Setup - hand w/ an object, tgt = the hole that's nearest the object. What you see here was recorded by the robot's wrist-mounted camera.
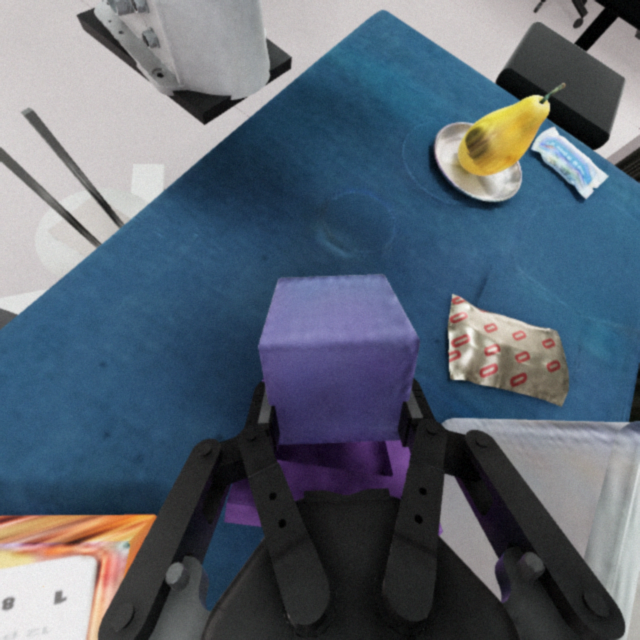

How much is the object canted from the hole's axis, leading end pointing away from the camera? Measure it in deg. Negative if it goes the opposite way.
+8

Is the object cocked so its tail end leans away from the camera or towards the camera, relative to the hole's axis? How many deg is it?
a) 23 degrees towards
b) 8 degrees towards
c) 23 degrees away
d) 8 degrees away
b

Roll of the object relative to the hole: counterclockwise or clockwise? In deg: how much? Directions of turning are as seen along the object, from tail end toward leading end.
counterclockwise, 1 degree

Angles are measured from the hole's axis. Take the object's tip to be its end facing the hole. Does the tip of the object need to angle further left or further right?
Further left

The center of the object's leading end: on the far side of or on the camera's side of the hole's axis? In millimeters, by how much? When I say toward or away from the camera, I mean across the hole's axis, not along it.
far side, 5 mm

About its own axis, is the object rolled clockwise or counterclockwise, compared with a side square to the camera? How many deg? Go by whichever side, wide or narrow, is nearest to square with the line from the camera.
counterclockwise, 3 degrees
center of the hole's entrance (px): [329, 414]
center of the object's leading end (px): [334, 394]
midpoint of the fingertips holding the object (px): [335, 382]
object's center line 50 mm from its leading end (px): [334, 332]
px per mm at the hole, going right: 1.5
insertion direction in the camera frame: [-0.22, 0.86, 0.46]
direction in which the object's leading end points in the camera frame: [0.03, 0.85, 0.53]
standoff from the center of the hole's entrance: 14 mm
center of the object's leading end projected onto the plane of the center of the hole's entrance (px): [329, 409]
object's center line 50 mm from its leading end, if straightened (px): [355, 331]
